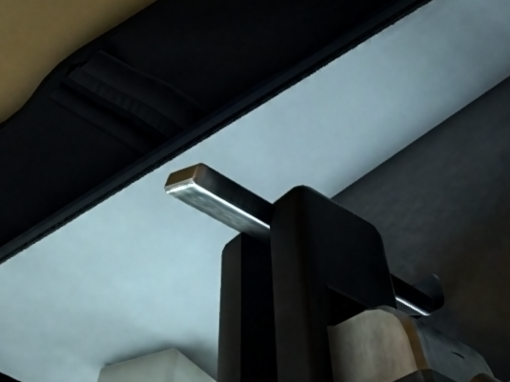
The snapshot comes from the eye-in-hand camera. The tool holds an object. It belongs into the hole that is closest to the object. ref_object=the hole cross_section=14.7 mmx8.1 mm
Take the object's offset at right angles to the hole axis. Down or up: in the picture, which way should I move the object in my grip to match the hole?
up
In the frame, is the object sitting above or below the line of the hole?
Below
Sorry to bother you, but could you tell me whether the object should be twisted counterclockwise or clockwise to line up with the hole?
Counterclockwise
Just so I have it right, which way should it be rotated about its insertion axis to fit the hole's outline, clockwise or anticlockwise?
Anticlockwise
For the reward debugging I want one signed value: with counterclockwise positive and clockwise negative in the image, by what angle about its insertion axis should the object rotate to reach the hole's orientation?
26°
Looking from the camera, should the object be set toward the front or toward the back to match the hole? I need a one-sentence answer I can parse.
It should be set toward the back.
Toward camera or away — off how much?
2.5 mm toward the camera.
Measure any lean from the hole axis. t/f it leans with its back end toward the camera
true
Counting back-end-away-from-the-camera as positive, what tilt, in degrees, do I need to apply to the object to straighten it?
2 degrees
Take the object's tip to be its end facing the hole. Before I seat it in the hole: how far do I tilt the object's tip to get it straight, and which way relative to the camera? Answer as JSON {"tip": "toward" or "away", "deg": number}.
{"tip": "toward", "deg": 2}
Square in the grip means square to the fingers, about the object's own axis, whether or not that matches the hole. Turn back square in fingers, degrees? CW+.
-28°
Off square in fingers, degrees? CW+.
+28°
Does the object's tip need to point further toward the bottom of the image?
Yes
